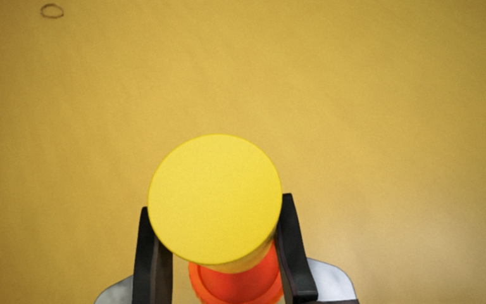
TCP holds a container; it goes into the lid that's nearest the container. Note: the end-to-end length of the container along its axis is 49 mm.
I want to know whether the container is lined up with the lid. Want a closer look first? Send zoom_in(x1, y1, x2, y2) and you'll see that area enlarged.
zoom_in(100, 44, 360, 304)
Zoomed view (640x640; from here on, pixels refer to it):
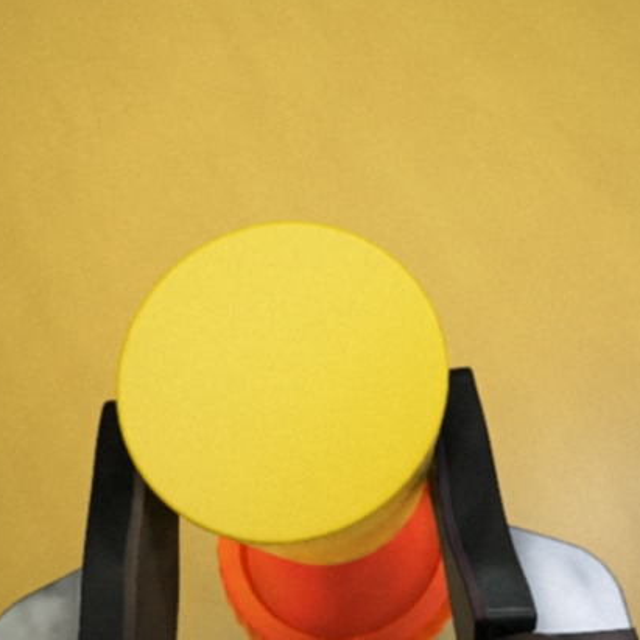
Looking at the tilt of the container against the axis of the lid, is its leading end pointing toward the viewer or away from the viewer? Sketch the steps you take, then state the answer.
If it were straight, the container would be seen about 26° from end-on
It's seen about 14° from end-on
Its upper end leans 26 - 14 = 12° toward the viewer, so its leading end points away from the viewer
So: away
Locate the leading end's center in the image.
[324, 459]
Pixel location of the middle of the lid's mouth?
[340, 532]
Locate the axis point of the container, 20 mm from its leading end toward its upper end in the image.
[309, 429]
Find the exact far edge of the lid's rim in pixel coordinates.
[310, 444]
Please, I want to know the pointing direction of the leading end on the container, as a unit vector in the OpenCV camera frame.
[0.09, 0.39, 0.92]
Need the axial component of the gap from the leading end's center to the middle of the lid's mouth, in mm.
32.0
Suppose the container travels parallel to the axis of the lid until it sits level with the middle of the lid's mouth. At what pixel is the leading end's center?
[348, 530]
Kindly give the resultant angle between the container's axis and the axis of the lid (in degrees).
12
